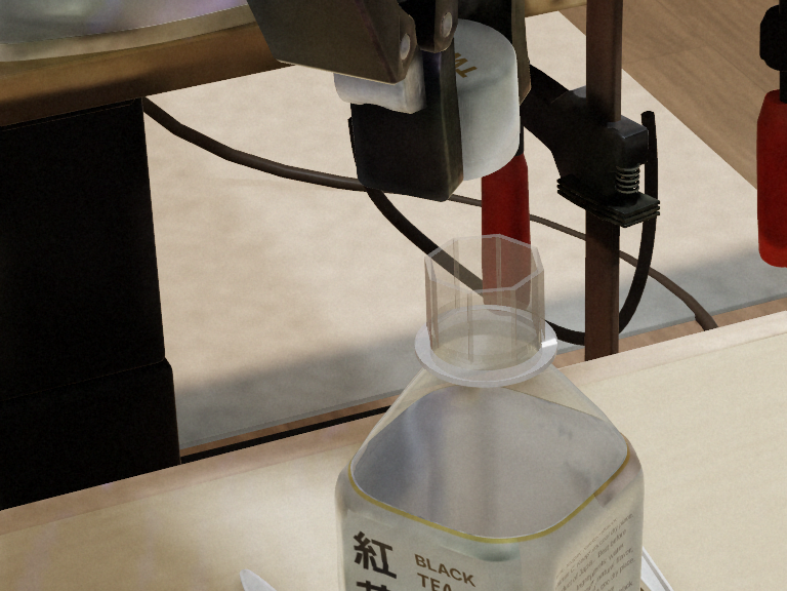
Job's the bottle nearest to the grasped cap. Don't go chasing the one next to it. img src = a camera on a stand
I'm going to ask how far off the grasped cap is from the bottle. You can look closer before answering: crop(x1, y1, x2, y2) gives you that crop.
crop(320, 70, 600, 350)
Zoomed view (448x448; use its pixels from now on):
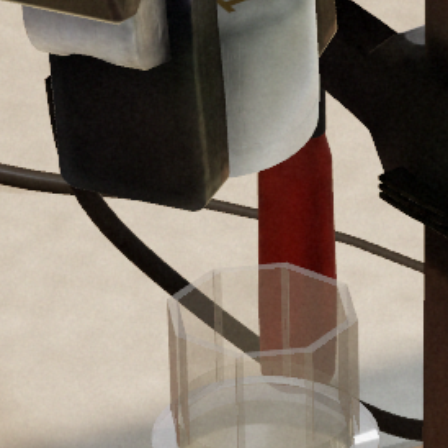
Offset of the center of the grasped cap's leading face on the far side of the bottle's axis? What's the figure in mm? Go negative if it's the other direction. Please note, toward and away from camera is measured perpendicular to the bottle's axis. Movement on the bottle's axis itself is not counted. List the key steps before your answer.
Bottom at (201, 110), bottle at (261, 309)
Gap along the axis ≈ 27.8 mm
Pushed straight on, it lands at (207, 291)
Its miss has a component of 19.3 px away from the camera
Scale that way ≈ 3.66 px/mm
Offset = 19.3 / 3.66 = 5.3 mm
=> 5.3
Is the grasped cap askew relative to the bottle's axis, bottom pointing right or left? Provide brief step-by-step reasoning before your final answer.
Bottom at (201, 110)
10 mm back along its center line: (202, 47)
If it were straight, that would be at (199, 43)
The difference has a component of 2.2 px right
At about 7.56 px/mm, that's 2.2 / 7.56 = 0.3 mm
Its top leans asin(0.3 / 10) = 2° that way, so its bottom points left
=> Left
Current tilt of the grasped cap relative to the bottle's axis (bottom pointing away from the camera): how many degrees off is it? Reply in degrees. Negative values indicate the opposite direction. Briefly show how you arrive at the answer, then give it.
Bottom at (201, 110)
10 mm back along its center line: (202, 47)
If it were straight, that would be at (199, 43)
The difference has a component of 4.2 px towards the camera
At about 3.42 px/mm, that's 4.2 / 3.42 = 1.2 mm
Its top leans asin(1.2 / 10) = 7° that way, so its bottom points away from the camera
=> 7
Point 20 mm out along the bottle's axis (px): (258, 178)
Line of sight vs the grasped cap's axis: 56 deg
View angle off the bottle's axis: 60 deg
